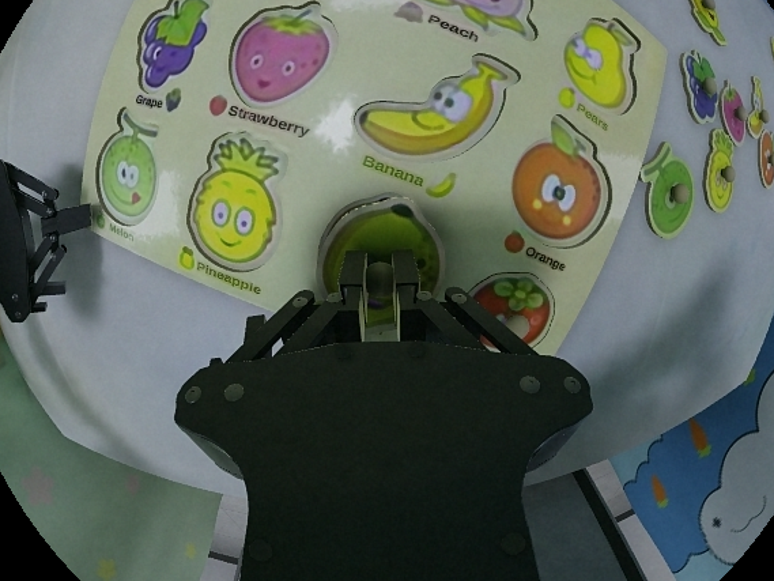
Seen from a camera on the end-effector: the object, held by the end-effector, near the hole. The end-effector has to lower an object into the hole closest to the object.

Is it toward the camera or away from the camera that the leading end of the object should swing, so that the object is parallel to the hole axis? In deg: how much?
Away, 1°
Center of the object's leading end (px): [380, 269]
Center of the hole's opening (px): [374, 258]
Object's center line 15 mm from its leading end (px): [380, 284]
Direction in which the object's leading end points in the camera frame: [-0.06, -0.33, 0.94]
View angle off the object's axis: 20°
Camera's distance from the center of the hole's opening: 13.6 cm
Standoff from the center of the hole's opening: 16.3 mm
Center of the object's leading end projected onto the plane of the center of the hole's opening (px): [380, 256]
